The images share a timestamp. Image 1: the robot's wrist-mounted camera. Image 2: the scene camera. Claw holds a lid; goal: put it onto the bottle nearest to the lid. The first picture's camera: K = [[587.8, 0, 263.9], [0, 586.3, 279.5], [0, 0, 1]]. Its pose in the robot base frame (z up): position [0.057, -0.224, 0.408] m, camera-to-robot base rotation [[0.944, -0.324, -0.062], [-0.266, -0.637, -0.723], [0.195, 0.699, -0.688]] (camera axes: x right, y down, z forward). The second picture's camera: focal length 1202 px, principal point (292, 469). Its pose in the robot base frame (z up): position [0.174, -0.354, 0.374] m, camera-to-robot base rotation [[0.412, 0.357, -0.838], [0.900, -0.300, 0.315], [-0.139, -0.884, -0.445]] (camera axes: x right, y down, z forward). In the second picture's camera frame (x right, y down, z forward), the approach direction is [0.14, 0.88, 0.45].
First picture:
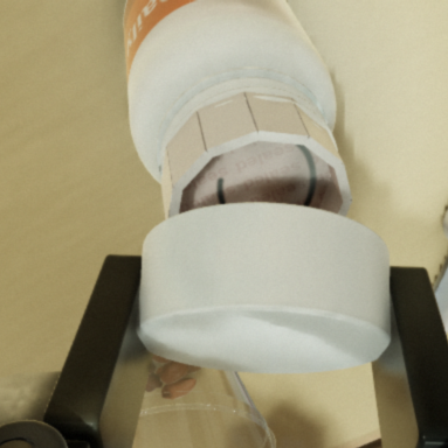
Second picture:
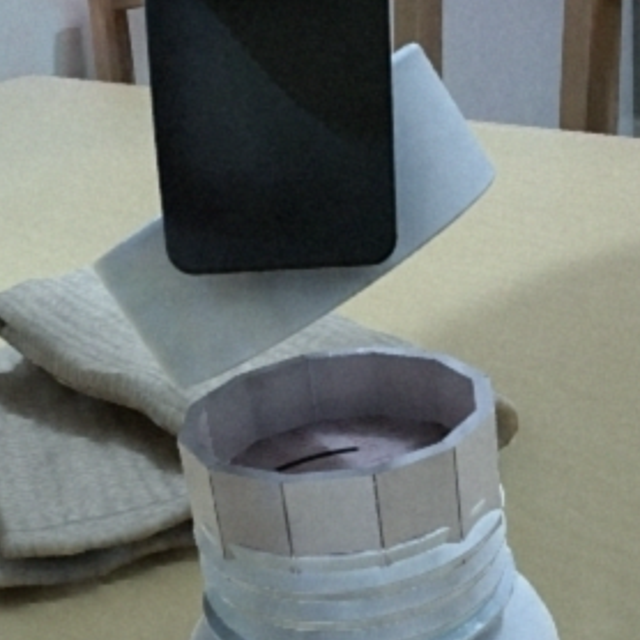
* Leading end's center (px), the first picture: (265, 258)
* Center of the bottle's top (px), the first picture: (261, 214)
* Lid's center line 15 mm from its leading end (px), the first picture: (262, 338)
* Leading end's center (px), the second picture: (330, 279)
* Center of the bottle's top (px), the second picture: (334, 406)
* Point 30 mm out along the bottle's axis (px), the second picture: (300, 156)
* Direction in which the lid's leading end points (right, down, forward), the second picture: [0.55, 0.80, 0.24]
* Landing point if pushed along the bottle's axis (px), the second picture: (346, 397)
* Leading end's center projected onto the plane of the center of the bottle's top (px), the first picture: (251, 208)

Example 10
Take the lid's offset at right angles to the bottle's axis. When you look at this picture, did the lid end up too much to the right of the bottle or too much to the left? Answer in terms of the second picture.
right

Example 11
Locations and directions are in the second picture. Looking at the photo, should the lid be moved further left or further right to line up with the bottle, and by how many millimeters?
Further left, 1.5 mm

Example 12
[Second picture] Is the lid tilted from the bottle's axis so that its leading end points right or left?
Right

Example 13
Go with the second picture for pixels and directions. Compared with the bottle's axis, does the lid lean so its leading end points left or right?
Right

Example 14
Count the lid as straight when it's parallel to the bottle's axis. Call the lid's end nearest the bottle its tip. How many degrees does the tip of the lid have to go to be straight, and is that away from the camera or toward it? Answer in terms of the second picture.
10°, away from the camera

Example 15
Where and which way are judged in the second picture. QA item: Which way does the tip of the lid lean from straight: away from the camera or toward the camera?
The tip leans 10° toward the camera.

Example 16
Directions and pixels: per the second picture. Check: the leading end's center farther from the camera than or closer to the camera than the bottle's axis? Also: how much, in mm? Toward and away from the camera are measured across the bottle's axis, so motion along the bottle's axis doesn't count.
Farther, 2.3 mm

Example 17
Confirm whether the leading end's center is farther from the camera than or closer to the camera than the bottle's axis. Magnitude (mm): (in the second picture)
Farther, 2.3 mm
